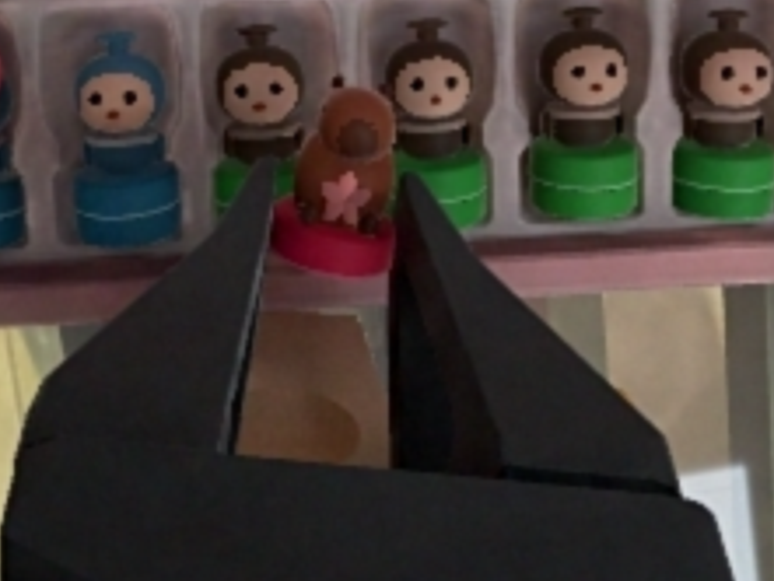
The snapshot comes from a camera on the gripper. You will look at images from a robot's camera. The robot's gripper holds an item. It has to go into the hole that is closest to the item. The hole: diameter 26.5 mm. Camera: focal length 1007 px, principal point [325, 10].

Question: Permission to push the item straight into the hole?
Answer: Not yet. Tilt the item's rear end 4° left, pivoting on its leading end. Move the item 2.9 mm left and 2.5 mm away from the camera. Then guide it straight in.
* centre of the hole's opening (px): [289, 426]
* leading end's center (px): [328, 249]
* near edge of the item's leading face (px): [325, 277]
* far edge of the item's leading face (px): [331, 225]
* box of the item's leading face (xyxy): [264, 222, 391, 280]
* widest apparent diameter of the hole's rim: 145 px
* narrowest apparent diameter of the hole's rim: 81 px
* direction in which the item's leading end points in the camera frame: [-0.19, 0.97, 0.17]
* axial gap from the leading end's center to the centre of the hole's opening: 35.8 mm
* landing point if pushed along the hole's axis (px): [303, 436]
